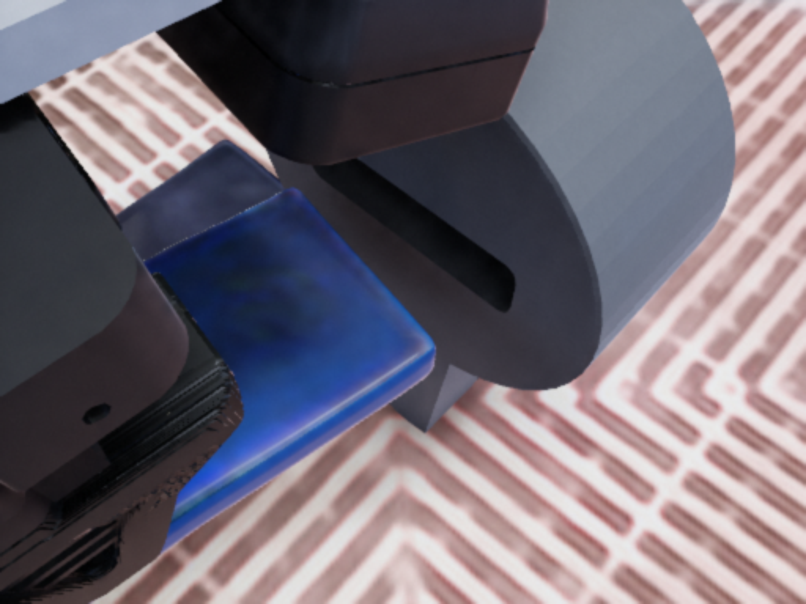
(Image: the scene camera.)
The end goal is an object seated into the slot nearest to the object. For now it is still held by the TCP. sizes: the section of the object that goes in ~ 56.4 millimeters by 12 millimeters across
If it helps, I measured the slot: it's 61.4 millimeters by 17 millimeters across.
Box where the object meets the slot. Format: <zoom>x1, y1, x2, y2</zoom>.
<zoom>150, 30, 640, 520</zoom>
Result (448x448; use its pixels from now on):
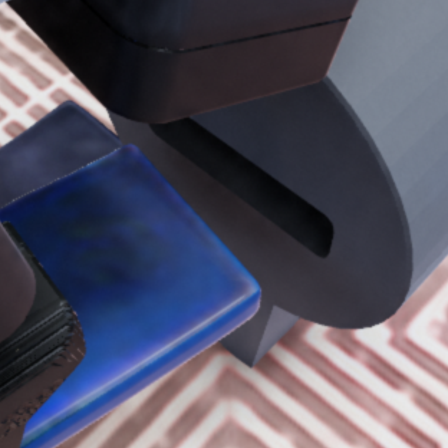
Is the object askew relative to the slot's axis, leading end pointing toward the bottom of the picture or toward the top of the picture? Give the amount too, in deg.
Down, 10°
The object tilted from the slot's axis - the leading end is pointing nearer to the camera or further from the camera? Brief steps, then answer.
If it were straight, the object would be seen about 67° from end-on
It's seen about 71° from end-on
Its rear end leans 71 - 67 = 4° further from the camera, so its leading end points nearer to the camera
Answer: Nearer
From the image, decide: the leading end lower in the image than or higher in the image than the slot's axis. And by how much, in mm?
Lower, 3.3 mm
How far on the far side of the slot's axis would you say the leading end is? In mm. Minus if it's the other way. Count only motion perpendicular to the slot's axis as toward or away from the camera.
6.9
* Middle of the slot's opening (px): (232, 171)
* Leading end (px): (196, 220)
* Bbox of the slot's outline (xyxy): [142, 83, 336, 263]
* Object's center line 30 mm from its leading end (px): (90, 282)
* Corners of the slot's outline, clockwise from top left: (142, 83), (336, 222), (327, 263), (147, 129)
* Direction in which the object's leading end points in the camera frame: [0.80, -0.49, 0.35]
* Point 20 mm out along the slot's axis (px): (174, 220)
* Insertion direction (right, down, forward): [0.68, -0.62, 0.40]
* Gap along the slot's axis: 12.8 mm
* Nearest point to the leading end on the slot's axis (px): (195, 202)
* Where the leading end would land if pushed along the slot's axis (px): (231, 189)
